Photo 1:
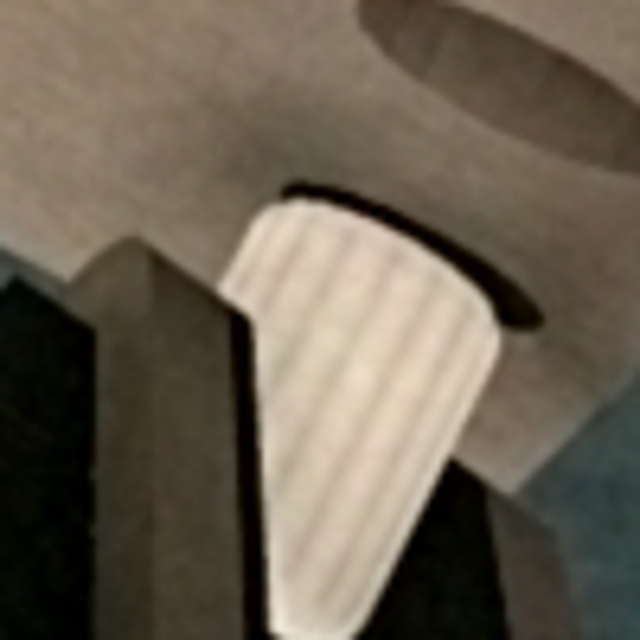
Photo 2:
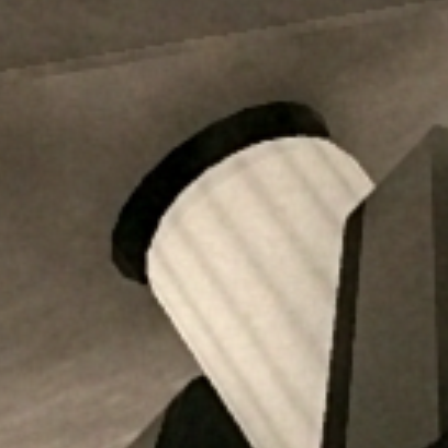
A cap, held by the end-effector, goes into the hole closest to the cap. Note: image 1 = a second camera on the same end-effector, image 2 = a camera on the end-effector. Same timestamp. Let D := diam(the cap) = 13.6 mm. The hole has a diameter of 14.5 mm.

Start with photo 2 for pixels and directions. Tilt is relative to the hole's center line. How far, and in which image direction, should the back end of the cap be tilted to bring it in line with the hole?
2° to the right
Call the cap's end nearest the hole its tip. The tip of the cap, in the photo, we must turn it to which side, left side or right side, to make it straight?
left
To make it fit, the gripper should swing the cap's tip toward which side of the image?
Left
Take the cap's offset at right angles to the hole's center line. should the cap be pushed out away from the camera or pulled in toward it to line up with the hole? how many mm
pulled in toward the camera, 2 mm
